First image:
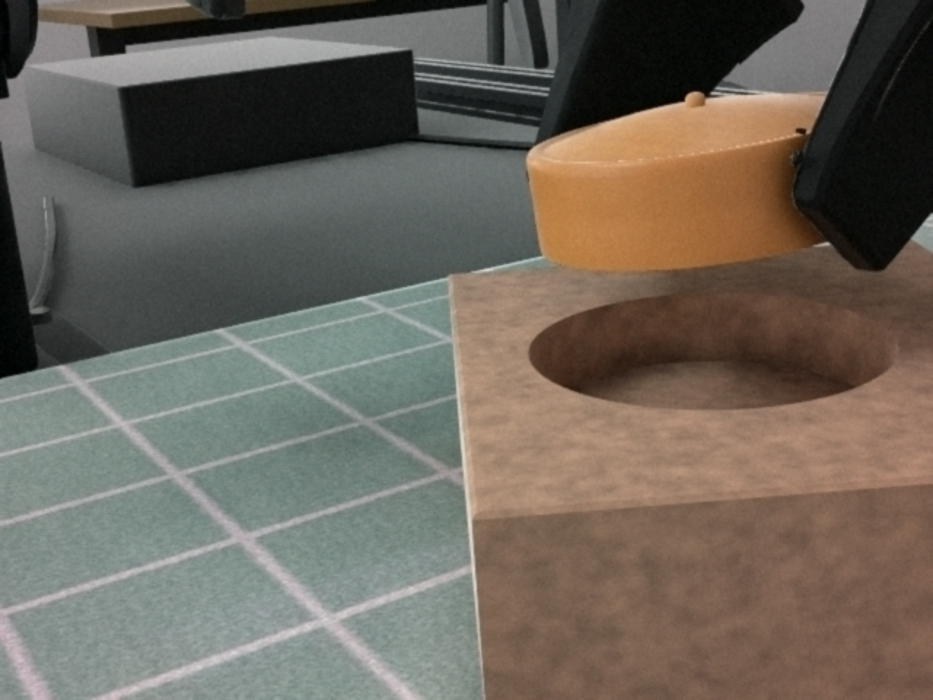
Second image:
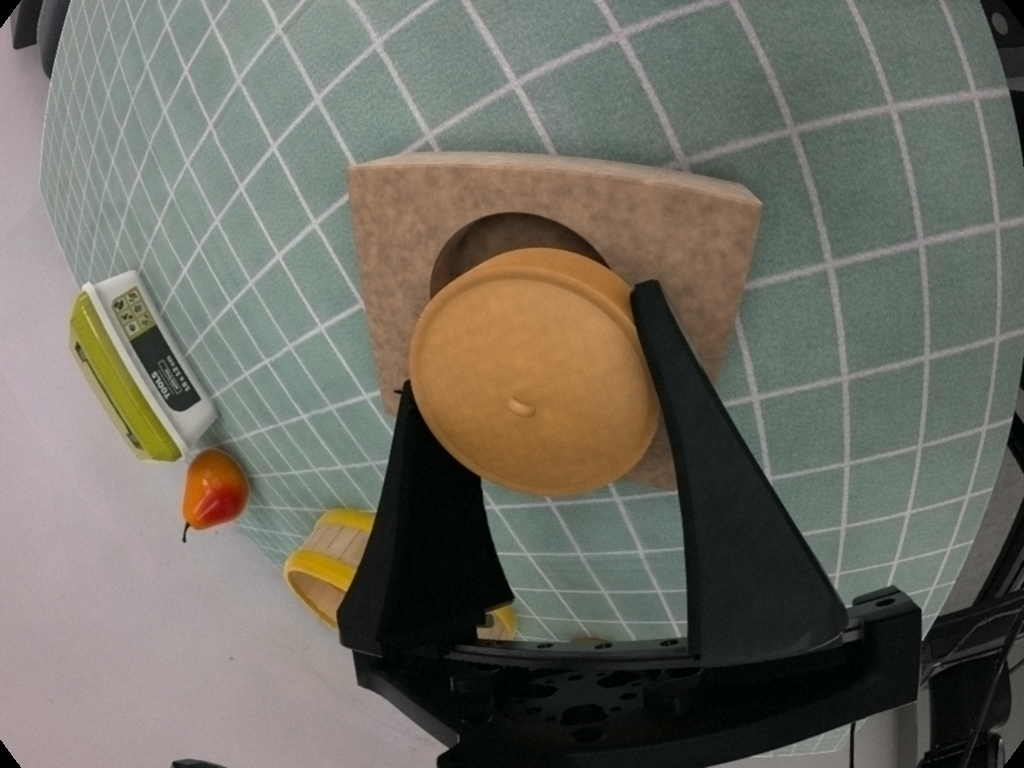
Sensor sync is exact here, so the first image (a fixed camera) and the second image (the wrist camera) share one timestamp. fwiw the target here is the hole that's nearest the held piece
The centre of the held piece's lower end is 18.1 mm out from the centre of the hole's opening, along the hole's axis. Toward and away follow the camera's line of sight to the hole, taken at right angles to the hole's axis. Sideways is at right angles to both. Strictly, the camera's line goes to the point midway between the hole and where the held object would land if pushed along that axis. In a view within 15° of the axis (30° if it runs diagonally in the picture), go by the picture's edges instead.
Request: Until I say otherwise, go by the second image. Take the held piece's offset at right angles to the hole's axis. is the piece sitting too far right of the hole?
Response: yes
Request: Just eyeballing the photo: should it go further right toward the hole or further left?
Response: It should go further left.
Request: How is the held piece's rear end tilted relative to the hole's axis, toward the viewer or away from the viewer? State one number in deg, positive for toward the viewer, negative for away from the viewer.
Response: 6
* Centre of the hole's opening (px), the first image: (708, 344)
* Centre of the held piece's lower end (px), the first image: (710, 224)
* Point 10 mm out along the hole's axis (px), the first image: (708, 289)
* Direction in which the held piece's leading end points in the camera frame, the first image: [0.17, 0.95, 0.28]
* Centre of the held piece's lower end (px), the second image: (544, 364)
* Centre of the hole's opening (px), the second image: (520, 314)
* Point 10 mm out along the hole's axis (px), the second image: (508, 329)
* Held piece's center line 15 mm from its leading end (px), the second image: (528, 391)
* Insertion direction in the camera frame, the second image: [0.35, -0.55, 0.76]
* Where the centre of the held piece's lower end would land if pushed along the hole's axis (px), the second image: (562, 332)
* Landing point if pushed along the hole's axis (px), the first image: (711, 320)
